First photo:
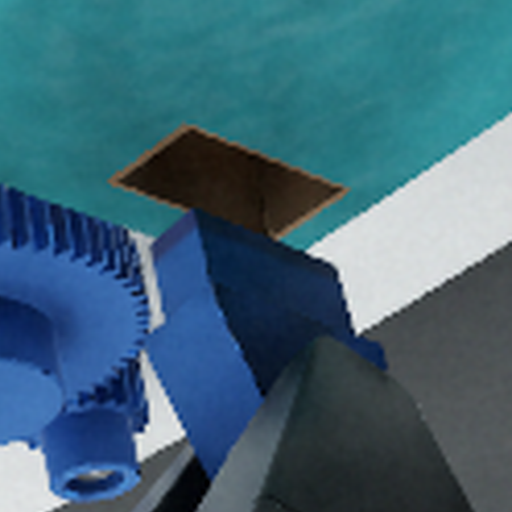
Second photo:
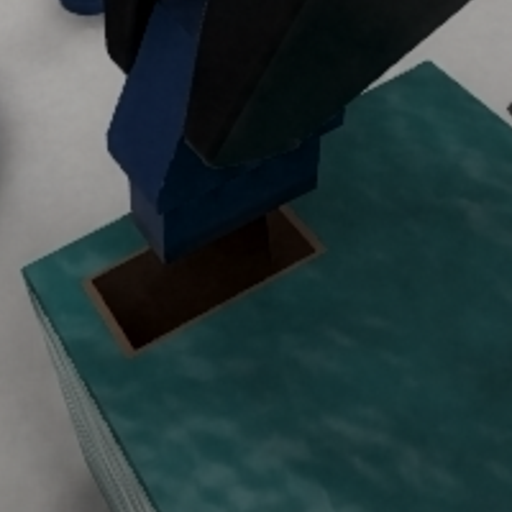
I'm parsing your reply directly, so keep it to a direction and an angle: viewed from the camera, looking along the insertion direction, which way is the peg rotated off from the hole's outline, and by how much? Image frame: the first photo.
counterclockwise 2.9°
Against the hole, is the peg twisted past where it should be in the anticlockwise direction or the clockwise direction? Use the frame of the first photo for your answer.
anticlockwise
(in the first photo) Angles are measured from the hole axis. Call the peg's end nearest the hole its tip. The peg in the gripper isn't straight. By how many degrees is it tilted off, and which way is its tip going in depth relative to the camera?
7.0°, tip away from the camera
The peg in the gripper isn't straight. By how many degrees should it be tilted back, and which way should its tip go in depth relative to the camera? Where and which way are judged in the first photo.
7.0°, tip toward the camera
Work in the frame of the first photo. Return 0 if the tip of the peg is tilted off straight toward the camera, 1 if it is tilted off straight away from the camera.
1
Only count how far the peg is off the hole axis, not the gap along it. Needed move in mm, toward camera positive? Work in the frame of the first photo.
-3.5 mm
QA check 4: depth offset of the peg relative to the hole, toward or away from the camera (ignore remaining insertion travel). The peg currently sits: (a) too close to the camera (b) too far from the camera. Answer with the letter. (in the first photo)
a
